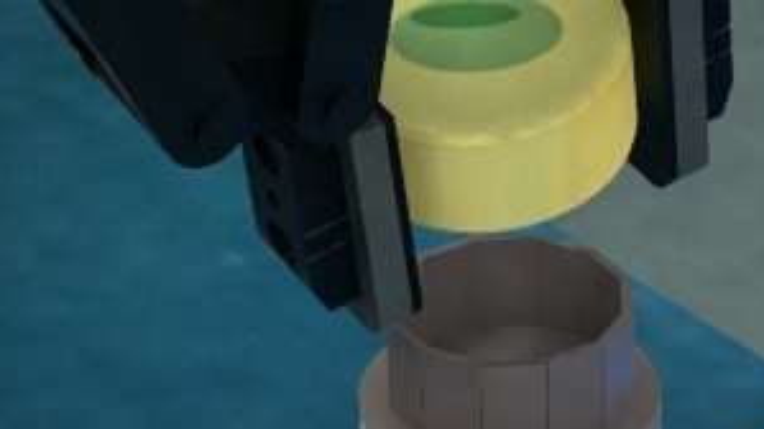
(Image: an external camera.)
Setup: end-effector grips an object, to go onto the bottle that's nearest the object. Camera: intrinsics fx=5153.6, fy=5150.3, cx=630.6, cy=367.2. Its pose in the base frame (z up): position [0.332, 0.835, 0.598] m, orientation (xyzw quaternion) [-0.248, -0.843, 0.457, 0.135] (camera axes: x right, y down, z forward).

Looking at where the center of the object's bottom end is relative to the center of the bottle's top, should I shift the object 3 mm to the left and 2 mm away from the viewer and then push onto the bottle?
No. That move goes the wrong way. Tilt the object's back end 4° to the right and 12° away from the viewer, pivoting on its leading end. Shift the object 3 mm to the right and 2 mm away from the viewer. Then push it straight on.
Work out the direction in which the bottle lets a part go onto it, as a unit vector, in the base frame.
[0.00, 0.00, -1.00]
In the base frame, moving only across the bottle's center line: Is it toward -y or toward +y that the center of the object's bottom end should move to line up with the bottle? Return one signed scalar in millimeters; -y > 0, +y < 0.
0
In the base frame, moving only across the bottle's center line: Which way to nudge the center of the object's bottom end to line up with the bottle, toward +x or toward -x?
-x
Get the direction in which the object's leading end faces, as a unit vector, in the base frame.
[-0.17, -0.15, -0.98]
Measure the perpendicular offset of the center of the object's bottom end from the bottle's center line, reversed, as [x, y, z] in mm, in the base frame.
[-3.4, -0.3, 0.0]
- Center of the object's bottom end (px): (486, 133)
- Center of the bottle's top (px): (509, 298)
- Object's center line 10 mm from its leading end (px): (480, 77)
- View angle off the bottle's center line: 58°
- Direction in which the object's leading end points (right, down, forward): [0.06, 0.70, 0.71]
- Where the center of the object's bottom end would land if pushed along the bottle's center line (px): (489, 306)
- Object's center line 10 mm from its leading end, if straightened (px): (485, 68)
